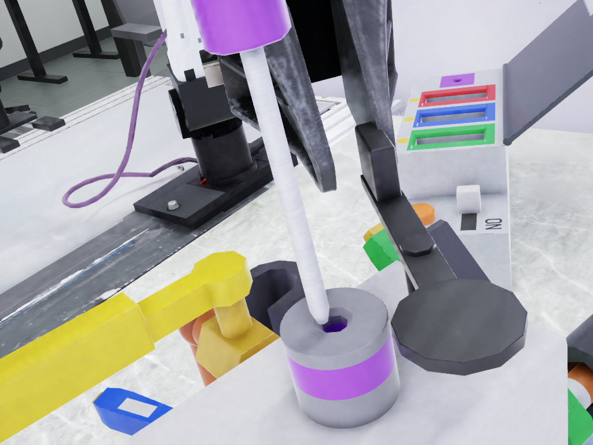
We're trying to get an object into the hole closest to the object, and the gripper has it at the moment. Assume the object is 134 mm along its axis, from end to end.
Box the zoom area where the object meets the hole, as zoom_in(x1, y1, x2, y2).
zoom_in(240, 200, 430, 390)
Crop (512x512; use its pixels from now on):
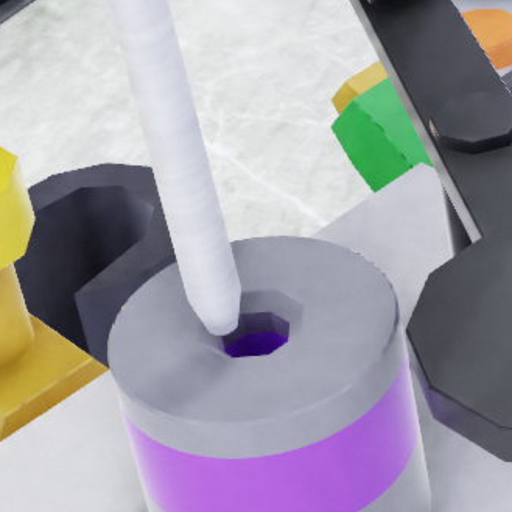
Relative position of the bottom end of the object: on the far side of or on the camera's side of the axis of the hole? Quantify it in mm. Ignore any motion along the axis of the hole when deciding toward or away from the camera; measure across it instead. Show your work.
Bottom at (223, 328), hole at (250, 323)
Gap along the axis ≈ 2.4 mm
Pushed straight in, it lands at (228, 348)
Its miss has a component of 20.2 px towards the camera
Scale that way ≈ 6.65 px/mm
Offset = 20.2 / 6.65 = 3.0 mm
=> Camera's side, 3.0 mm
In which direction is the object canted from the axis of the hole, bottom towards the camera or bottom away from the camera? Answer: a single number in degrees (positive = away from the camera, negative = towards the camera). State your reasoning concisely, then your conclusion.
If it were straight, the object would be seen about 52° from end-on
It's seen about 56° from end-on
Its top leans 56 - 52 = 4° away from the camera, so its bottom points towards the camera
=> -4
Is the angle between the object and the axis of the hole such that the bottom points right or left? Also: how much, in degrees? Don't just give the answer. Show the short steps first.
Bottom at (223, 328)
30 mm back along its center line: (148, 42)
If it were straight, that would be at (159, 50)
The difference has a component of 9.0 px left
At about 11.77 px/mm, that's 9.0 / 11.77 = 0.8 mm
Its top leans asin(0.8 / 30) = 2° that way, so its bottom points right
=> Right, 2°
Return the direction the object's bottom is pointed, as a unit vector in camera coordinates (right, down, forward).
[0.23, 0.88, 0.42]
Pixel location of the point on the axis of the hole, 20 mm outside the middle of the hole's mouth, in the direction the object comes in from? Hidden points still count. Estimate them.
(211, 147)
